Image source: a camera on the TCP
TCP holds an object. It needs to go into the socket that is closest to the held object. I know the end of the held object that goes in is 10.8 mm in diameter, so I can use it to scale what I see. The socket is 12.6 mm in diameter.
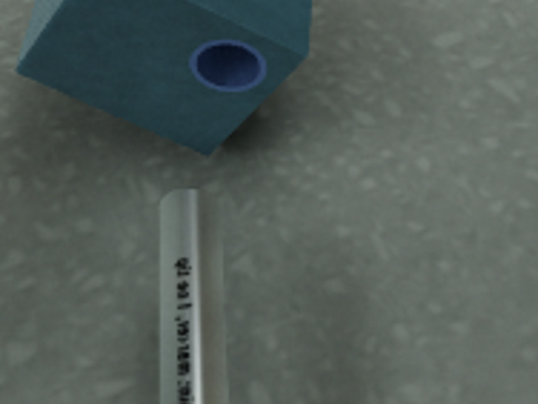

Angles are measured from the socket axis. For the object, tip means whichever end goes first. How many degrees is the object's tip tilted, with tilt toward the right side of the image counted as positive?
-8°
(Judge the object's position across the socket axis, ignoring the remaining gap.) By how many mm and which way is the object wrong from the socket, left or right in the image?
3.7 mm left
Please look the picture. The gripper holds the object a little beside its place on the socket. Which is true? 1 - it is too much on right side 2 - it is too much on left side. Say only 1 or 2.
2
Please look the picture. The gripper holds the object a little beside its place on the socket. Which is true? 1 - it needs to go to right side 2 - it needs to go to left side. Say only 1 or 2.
1
